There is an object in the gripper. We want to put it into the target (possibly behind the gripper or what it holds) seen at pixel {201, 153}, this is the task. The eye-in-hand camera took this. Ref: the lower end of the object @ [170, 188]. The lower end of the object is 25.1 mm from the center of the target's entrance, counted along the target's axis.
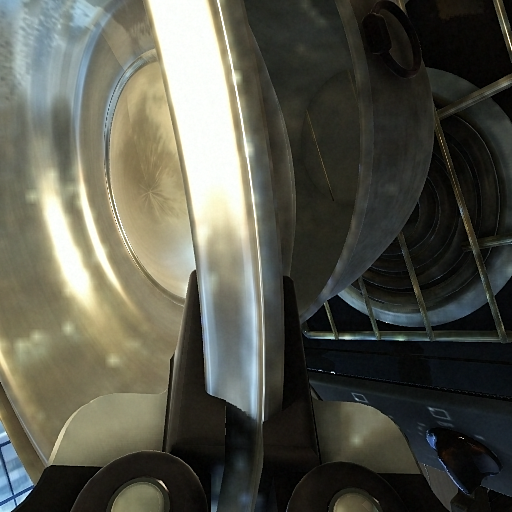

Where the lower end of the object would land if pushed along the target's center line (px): [216, 182]
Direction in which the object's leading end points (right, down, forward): [0.67, -0.24, 0.70]
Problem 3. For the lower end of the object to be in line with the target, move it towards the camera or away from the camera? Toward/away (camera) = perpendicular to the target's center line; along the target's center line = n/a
Away
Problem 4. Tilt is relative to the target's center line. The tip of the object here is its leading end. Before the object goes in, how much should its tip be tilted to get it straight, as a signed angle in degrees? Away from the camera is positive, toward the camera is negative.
-8°
